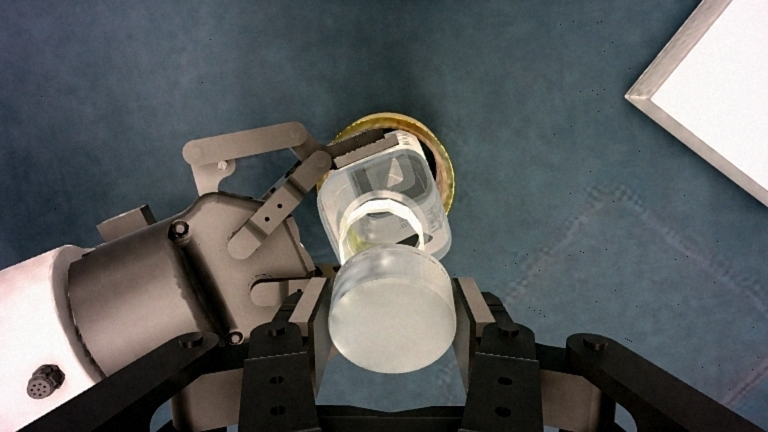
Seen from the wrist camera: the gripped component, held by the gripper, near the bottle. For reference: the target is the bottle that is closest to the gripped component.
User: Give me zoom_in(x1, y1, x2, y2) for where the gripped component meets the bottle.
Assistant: zoom_in(250, 180, 500, 430)
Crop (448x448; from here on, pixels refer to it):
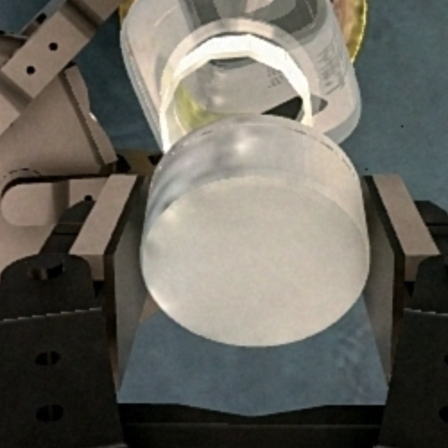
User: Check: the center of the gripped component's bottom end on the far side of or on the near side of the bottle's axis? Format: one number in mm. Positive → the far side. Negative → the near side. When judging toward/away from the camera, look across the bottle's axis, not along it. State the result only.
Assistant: +5.3
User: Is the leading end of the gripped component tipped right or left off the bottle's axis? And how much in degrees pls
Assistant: 1 deg left
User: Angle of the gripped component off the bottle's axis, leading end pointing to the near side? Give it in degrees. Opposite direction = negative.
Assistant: +14
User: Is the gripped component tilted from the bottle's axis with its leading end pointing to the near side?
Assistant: Yes
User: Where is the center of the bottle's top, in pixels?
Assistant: [235, 124]
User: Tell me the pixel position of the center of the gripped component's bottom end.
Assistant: [255, 202]
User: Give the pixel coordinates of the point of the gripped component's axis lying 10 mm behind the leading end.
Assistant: [254, 237]
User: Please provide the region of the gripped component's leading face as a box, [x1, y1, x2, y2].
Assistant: [150, 113, 361, 281]
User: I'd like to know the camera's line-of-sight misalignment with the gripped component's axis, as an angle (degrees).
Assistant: 38
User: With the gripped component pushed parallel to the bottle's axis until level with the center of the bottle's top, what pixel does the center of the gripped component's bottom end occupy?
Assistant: [256, 148]
